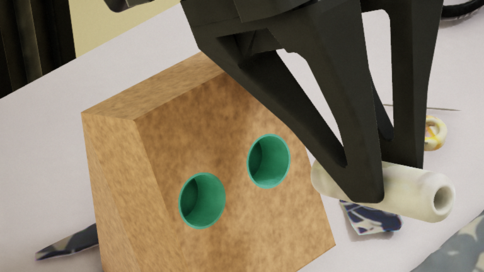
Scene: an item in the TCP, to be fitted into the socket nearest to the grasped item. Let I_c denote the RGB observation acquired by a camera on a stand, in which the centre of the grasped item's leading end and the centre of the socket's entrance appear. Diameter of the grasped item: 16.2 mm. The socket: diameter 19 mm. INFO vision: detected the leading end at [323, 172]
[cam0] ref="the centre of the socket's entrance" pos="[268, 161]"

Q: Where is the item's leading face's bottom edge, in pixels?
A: [320, 191]
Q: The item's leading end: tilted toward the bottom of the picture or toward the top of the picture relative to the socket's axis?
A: Up
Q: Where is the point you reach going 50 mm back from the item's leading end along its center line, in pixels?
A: [424, 195]
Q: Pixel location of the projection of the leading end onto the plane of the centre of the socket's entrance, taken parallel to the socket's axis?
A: [278, 163]
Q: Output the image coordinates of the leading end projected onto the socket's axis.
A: [314, 169]
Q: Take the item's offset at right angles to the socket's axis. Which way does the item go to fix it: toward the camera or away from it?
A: Toward the camera, 4.5 mm.
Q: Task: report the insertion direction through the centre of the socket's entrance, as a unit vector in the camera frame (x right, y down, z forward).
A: [-0.59, -0.09, 0.80]
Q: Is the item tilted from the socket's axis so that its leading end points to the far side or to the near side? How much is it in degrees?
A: Near side, 1°
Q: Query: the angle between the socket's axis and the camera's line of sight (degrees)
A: 38°
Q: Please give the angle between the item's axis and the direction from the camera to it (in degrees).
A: 42°
